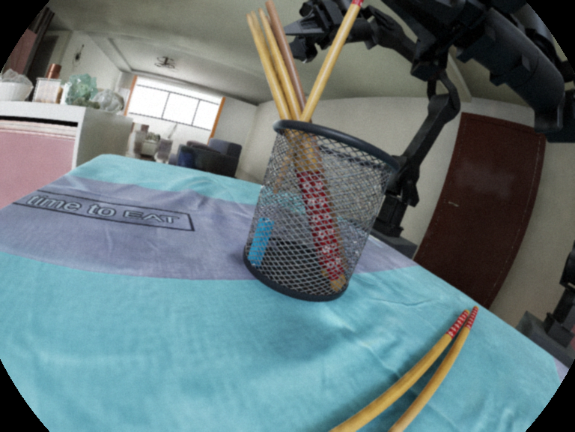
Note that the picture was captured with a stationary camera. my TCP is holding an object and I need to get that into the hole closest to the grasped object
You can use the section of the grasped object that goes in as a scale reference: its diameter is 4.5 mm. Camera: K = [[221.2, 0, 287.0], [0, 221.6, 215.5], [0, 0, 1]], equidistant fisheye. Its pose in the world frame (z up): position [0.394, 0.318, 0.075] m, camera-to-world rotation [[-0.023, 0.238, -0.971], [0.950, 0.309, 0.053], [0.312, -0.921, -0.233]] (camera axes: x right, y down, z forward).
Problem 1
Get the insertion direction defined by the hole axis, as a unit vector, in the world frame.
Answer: [0.00, 0.00, -1.00]
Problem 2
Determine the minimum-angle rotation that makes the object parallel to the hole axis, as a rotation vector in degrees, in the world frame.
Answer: [4, 0, 0]
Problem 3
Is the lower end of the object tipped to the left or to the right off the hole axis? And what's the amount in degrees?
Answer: Left, 4 degrees
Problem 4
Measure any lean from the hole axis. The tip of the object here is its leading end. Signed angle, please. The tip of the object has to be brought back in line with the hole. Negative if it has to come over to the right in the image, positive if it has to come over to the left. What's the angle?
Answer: -4°
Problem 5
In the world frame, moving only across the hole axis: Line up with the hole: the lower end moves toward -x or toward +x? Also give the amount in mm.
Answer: Unclear from this view: probably between 6 mm -x and 4 mm +x. A closer look or another angle would help.
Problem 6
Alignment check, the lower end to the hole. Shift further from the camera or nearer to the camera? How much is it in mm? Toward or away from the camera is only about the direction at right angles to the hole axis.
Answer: Can't tell exactly from this view: probably between 2 mm nearer and 8 mm further. I'd look again from closer, or from another side.
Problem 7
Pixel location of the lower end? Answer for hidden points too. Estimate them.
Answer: [274, 193]
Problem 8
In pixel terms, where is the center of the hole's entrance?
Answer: [266, 220]
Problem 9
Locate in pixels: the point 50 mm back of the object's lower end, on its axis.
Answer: [304, 121]
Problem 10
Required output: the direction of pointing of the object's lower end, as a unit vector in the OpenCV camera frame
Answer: [-0.37, 0.90, 0.23]
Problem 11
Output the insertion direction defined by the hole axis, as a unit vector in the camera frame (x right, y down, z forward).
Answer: [-0.31, 0.92, 0.23]
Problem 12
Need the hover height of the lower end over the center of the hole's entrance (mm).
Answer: 18 mm
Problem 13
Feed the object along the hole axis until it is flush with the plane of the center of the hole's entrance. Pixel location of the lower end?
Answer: [266, 219]
